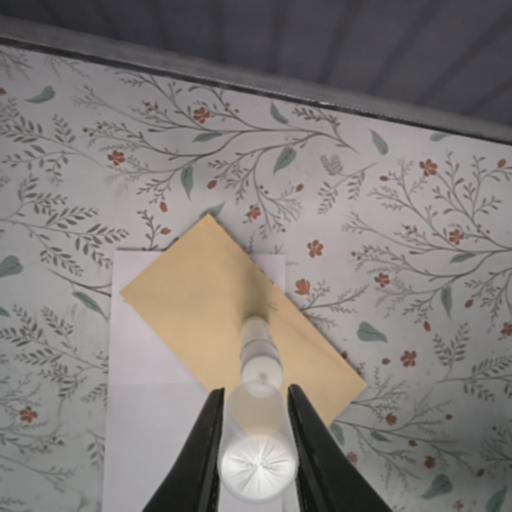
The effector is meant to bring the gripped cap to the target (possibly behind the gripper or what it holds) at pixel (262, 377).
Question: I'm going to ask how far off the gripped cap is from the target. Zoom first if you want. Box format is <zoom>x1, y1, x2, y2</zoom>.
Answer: <zoom>170, 350, 320, 500</zoom>
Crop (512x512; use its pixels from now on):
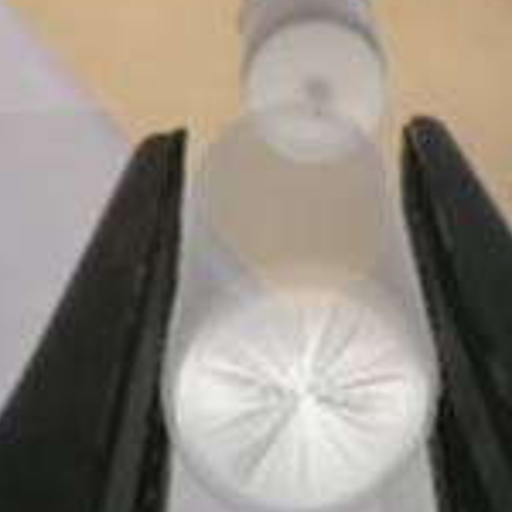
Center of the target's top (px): (316, 94)
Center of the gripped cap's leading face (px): (291, 205)
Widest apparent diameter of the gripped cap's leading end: 216 px
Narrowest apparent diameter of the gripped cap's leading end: 209 px
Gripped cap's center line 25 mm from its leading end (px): (301, 394)
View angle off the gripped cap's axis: 34 degrees
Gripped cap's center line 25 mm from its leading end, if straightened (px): (303, 378)
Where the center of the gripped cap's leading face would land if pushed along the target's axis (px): (284, 107)
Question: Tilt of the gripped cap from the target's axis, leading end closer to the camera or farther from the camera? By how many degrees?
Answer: Closer, 3 degrees
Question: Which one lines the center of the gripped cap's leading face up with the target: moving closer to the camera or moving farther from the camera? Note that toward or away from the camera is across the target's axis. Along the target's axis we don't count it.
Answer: Closer
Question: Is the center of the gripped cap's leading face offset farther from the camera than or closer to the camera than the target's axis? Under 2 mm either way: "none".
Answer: none
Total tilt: 3 degrees
